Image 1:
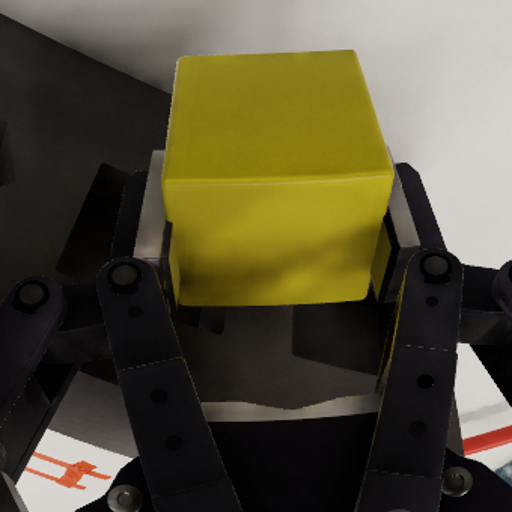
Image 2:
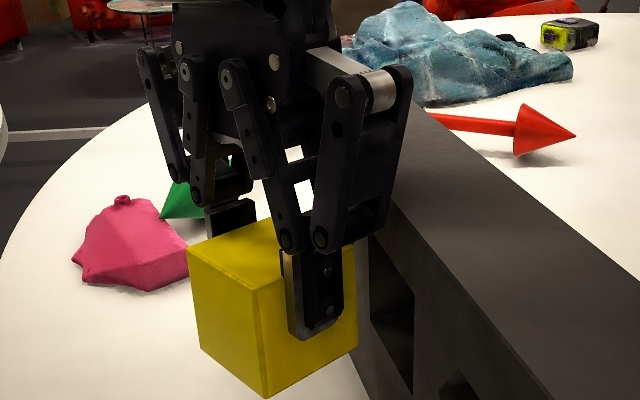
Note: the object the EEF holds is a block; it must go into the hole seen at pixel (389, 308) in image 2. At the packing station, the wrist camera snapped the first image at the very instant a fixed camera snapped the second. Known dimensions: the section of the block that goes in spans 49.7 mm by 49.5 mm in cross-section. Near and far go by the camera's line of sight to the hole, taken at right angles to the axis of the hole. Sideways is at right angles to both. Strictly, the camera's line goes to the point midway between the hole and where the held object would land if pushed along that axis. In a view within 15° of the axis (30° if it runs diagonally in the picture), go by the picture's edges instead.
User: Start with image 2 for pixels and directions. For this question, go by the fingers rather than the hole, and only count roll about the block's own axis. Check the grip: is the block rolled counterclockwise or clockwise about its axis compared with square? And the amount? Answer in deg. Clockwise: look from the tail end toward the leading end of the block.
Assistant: 0 degrees
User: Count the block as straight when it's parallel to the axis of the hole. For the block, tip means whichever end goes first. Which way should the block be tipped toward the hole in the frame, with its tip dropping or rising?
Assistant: dropping
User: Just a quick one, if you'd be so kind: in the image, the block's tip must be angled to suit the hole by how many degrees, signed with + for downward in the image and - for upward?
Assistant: +12°
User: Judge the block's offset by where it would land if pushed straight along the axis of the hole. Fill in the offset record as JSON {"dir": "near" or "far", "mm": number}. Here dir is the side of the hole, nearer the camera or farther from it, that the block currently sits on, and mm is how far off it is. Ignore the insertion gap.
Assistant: {"dir": "far", "mm": 20.1}
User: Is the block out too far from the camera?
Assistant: Yes
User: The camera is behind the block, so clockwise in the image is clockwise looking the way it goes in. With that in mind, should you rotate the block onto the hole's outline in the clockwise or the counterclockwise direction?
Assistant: Rotate it in the clockwise direction.
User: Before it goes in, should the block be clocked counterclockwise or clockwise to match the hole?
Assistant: clockwise
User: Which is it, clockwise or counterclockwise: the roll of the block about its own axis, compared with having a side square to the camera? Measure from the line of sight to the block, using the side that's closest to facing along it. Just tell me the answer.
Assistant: Clockwise
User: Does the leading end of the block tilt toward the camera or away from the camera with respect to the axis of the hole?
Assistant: Away
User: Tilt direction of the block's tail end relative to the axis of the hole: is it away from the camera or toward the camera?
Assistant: Toward
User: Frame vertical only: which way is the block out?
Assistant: Toward the top
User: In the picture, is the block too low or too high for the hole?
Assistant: It's too high in the picture.
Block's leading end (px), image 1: [269, 238]
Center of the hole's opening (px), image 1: [156, 243]
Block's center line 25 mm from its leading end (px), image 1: [271, 180]
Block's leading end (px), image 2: [320, 277]
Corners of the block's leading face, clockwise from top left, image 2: [282, 211], [357, 243], [360, 348], [289, 305]
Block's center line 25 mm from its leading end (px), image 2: [274, 298]
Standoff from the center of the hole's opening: 21.8 mm
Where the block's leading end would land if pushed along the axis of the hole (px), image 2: [367, 267]
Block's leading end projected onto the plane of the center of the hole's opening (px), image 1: [237, 279]
